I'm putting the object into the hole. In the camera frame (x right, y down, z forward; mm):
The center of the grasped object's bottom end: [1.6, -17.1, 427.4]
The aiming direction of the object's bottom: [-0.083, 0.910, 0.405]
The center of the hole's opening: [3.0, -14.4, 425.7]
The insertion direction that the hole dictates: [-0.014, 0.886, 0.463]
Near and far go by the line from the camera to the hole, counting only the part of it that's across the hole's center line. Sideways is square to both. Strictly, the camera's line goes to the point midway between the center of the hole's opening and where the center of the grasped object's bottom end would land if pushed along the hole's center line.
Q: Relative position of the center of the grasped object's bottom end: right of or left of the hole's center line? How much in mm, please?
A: 1 mm left

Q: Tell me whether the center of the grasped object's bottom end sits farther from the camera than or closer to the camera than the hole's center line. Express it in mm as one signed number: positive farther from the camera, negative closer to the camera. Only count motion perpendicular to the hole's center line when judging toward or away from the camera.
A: +3

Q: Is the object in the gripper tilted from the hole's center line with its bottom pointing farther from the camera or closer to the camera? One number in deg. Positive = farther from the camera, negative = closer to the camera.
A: -3.6

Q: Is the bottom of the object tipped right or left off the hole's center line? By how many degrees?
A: 3.9° left
